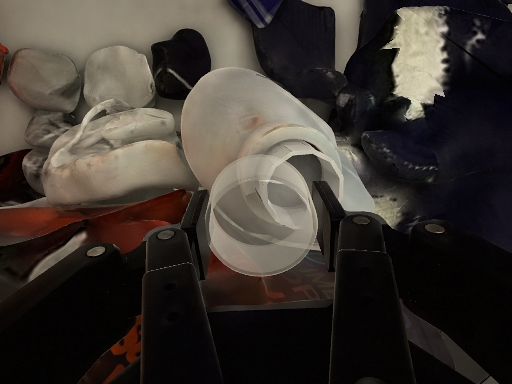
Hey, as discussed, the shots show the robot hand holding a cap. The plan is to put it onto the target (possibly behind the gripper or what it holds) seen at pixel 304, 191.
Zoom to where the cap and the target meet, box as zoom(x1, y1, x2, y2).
zoom(140, 50, 430, 340)
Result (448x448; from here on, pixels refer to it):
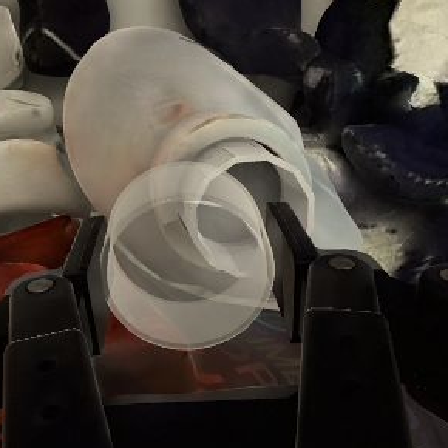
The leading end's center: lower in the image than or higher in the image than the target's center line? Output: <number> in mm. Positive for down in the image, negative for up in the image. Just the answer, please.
3.7
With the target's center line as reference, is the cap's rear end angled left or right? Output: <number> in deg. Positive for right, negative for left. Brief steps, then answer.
Leading end at (185, 237)
20 mm back along its center line: (187, 267)
If it were straight, that would be at (194, 261)
The difference has a component of 6.7 px left
At about 3.85 px/mm, that's 6.7 / 3.85 = 1.7 mm
Its rear end leans asin(1.7 / 20) = 5° that way, so its leading end points right
=> -5
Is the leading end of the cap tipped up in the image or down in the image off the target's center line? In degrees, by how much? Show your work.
Leading end at (185, 237)
20 mm back along its center line: (187, 267)
If it were straight, that would be at (194, 261)
The difference has a component of 6.6 px down in the image
At about 3.63 px/mm, that's 6.6 / 3.63 = 1.8 mm
Its rear end leans asin(1.8 / 20) = 5° that way, so its leading end points up in the image
=> up, 5 degrees
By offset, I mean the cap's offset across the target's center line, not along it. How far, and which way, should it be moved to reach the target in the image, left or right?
21.8 mm right
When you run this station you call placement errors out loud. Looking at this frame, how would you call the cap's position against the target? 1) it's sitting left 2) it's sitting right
1
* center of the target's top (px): (253, 217)
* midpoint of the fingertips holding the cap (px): (185, 235)
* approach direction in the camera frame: [-0.11, -0.28, 0.96]
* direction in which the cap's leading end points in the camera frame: [-0.02, -0.37, 0.93]
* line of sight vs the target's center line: 22 degrees
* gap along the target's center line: 5.4 mm
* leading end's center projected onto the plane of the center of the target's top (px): (183, 231)
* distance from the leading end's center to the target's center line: 22.1 mm
